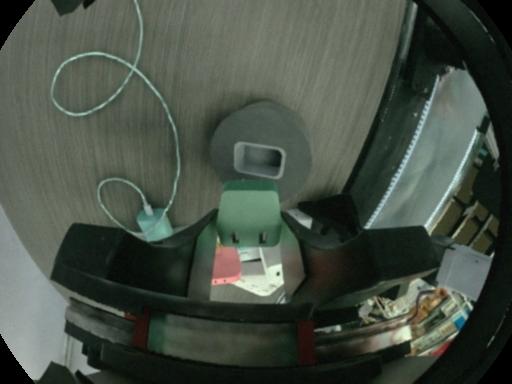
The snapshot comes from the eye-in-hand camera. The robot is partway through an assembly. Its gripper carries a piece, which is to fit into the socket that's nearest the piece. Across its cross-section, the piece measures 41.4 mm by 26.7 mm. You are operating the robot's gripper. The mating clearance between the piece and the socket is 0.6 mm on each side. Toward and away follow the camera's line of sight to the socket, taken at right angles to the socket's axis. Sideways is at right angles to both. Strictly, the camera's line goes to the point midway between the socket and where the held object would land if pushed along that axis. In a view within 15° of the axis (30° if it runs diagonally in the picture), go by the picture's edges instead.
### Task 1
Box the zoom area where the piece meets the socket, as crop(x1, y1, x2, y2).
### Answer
crop(190, 100, 350, 260)
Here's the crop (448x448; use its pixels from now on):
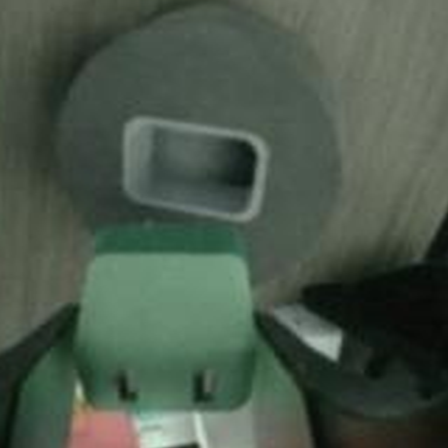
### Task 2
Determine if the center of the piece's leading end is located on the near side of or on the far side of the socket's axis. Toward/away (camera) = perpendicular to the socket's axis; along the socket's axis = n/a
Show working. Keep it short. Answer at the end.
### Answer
Leading end at [170, 226], socket at [191, 169]
Gap along the axis ≈ 23.4 mm
Pushed straight in, it lands at [189, 194]
Its miss has a component of 22.4 px to the far side
Scale that way ≈ 2.59 px/mm
Offset = 22.4 / 2.59 = 8.6 mm
Final answer: Far side
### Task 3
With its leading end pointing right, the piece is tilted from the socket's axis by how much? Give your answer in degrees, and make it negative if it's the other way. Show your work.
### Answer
Leading end at [170, 226]
50 mm back along its center line: [166, 349]
If it were straight, that would be at [112, 324]
The difference has a component of 60.1 px right
At about 4.16 px/mm, that's 60.1 / 4.16 = 14.4 mm
Its back end leans asin(14.4 / 50) = 17° that way, so its leading end points left
Final answer: -17
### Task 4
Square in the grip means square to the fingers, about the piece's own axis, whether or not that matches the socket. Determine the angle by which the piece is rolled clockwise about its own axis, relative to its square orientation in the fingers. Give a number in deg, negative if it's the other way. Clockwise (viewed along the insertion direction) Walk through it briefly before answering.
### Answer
Across its leading end, its midline runs from [147, 226] to [193, 226]
Square in the fingers, that would run from [147, 225] to [193, 226]
So it's rolled about 1° counterclockwise
Final answer: -1
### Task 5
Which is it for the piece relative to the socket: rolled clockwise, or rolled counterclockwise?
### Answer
Counterclockwise
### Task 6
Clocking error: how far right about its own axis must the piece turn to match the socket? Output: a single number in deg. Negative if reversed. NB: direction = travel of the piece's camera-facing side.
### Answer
3
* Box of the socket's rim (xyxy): [131, 121, 259, 217]
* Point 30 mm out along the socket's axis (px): [166, 208]
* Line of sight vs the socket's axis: 27 degrees
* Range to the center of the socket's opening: 19.0 cm
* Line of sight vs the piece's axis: 37 degrees
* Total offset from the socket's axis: 9.4 mm
